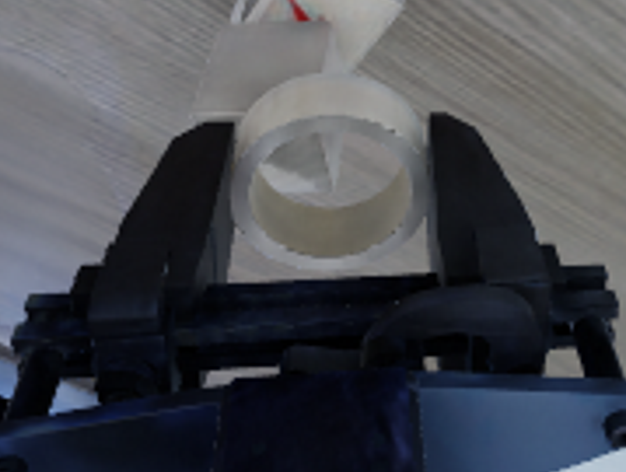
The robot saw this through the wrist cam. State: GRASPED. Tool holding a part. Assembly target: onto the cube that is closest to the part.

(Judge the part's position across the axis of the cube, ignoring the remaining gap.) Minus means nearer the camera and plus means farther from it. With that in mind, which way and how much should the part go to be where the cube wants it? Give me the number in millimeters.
+13 mm
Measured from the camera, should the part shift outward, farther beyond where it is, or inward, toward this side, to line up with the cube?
Outward
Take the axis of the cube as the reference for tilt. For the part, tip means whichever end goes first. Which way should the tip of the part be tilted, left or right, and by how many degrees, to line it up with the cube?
Right, 5 degrees
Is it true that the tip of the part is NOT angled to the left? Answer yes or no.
no
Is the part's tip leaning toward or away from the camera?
It's leaning away from the camera.
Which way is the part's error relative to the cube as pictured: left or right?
Right
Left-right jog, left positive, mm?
15 mm
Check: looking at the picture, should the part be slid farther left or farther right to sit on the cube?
Farther left
